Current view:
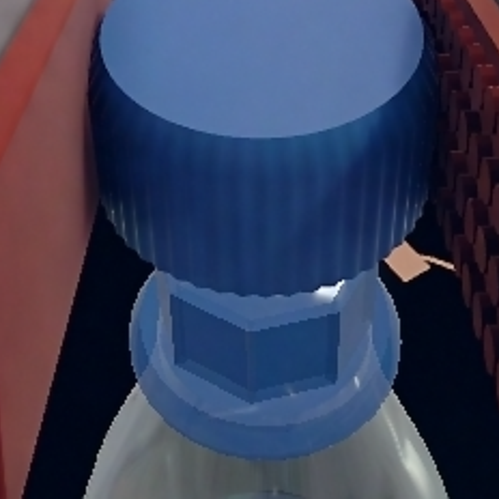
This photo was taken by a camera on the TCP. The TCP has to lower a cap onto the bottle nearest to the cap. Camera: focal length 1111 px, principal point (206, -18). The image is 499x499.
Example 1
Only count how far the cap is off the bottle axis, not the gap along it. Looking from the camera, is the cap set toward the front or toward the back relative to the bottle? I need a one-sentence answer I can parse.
It is set toward the front.

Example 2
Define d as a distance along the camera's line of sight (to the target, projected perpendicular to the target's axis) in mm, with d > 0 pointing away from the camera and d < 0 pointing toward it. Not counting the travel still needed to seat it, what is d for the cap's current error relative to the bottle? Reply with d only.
-9

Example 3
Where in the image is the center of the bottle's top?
(264, 236)

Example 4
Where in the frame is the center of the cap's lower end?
(262, 164)

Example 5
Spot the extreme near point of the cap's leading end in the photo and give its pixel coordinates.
(262, 297)

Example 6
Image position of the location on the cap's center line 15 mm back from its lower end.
(260, 36)

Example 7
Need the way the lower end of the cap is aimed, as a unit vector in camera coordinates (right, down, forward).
[0.04, 0.82, 0.58]

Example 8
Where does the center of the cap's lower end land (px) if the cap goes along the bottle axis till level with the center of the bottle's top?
(262, 304)
